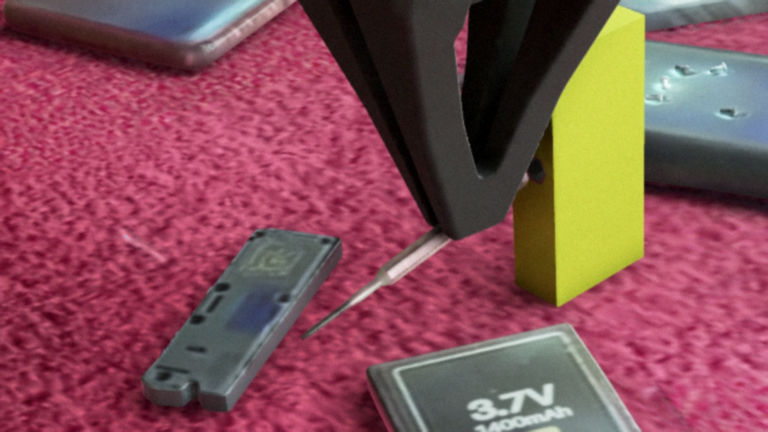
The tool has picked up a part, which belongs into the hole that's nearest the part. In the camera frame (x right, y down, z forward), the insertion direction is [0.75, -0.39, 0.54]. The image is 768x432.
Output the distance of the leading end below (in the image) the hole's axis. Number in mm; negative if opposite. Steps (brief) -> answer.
Leading end at [523, 173], hole at [534, 169]
Gap along the axis ≈ 3.3 mm
Pushed straight in, it lands at [534, 168]
Its miss has a component of 1.1 px toward the top of the picture
Scale that way ≈ 4.59 px/mm
Offset = 1.1 / 4.59 = 0.2 mm
Final answer: -0.2
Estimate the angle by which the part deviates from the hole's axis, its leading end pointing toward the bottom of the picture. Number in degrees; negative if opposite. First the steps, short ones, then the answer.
Leading end at [523, 173]
50 mm back along its center line: [348, 305]
If it were straight, that would be at [349, 266]
The difference has a component of 33.6 px toward the bottom of the picture
At about 4.85 px/mm, that's 33.6 / 4.85 = 6.9 mm
Its back end leans asin(6.9 / 50) = 8° that way, so its leading end points toward the top of the picture
Final answer: -8
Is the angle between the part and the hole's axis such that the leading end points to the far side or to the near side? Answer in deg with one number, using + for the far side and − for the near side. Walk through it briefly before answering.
If it were straight, the part would be seen about 53° from end-on
It's seen about 66° from end-on
Its back end leans 66 - 53 = 13° to the far side, so its leading end points to the near side
Final answer: -13
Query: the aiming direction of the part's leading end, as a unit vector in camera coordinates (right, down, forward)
[0.76, -0.55, 0.35]
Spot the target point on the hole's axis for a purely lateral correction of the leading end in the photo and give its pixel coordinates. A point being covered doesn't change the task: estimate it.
[524, 175]
